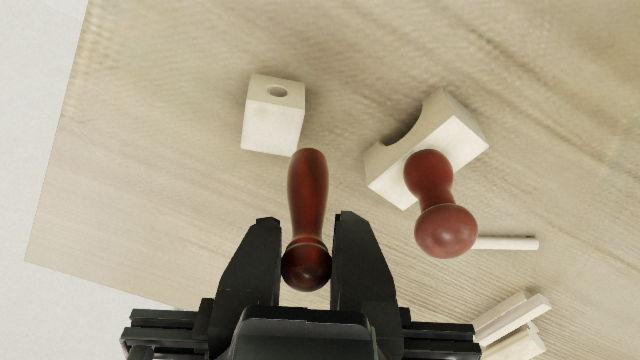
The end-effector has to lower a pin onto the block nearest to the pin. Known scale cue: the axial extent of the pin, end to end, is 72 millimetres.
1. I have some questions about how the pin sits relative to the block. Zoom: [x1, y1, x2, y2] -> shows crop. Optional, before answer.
[170, 70, 420, 320]
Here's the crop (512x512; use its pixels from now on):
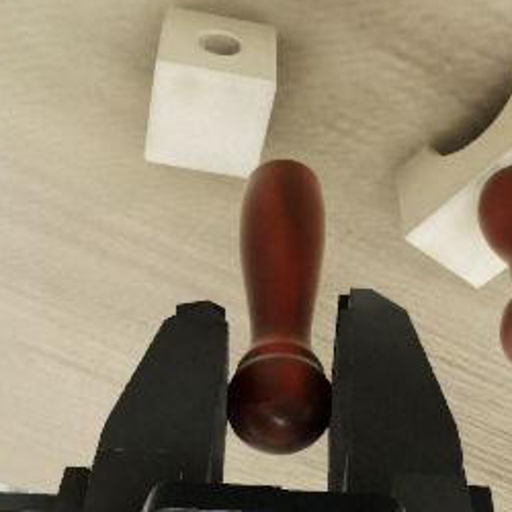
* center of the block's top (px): (207, 125)
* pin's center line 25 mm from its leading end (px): (281, 259)
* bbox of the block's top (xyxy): [143, 62, 277, 182]
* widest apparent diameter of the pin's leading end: 79 px
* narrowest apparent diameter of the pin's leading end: 64 px
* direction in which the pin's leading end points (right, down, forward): [-0.01, -0.61, 0.79]
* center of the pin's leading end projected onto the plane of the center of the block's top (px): (284, 140)
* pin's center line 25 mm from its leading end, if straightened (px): (281, 263)
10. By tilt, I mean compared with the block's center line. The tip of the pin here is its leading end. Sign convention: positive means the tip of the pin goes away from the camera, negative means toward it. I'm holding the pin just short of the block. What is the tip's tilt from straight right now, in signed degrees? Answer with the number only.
3
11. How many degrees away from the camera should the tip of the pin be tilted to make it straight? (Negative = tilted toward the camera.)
-3°
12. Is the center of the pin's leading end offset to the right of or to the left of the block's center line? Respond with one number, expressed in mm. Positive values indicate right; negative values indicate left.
18.9
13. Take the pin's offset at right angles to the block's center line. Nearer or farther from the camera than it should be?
farther
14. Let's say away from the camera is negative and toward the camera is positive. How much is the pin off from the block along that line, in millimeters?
-2.3 mm
